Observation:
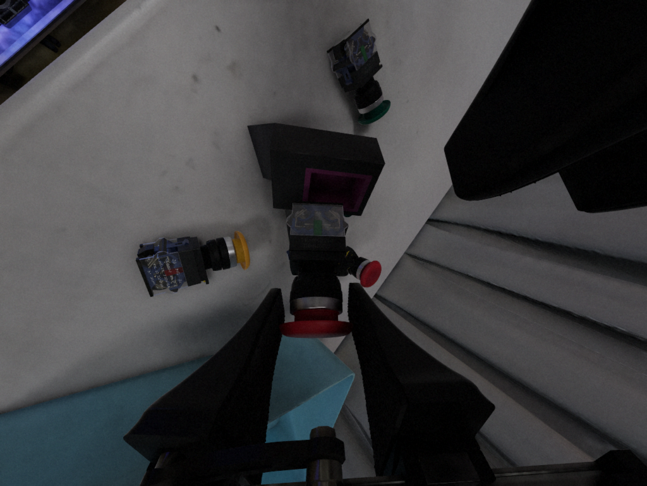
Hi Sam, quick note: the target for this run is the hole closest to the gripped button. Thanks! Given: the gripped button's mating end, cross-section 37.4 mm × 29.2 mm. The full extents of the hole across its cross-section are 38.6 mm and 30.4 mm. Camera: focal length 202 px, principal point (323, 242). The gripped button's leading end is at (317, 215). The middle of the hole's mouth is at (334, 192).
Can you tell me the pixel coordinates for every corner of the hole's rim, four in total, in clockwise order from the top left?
(311, 172), (365, 178), (353, 209), (307, 204)

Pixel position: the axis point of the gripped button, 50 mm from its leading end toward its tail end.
(316, 286)

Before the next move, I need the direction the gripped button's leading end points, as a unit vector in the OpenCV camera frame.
[-0.01, -0.88, 0.47]

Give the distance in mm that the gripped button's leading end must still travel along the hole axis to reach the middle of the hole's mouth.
21 mm

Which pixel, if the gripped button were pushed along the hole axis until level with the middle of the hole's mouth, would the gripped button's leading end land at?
(316, 194)

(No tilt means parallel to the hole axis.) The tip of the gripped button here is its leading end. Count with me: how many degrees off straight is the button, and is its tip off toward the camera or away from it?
6 degrees, toward the camera.

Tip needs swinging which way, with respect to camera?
Away from the camera.

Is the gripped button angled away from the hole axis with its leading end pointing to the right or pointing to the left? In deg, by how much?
right, 2°

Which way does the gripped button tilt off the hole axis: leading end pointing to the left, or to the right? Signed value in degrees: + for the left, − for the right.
-2

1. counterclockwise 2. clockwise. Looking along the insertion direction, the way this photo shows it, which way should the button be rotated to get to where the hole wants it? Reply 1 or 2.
2

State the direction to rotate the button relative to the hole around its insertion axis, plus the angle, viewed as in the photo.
clockwise, 5°

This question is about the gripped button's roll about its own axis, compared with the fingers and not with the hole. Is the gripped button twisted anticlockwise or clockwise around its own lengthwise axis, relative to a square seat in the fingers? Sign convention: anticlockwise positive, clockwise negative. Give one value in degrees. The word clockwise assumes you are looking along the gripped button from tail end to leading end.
-6

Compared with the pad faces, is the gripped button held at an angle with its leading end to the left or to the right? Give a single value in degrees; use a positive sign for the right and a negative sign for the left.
3
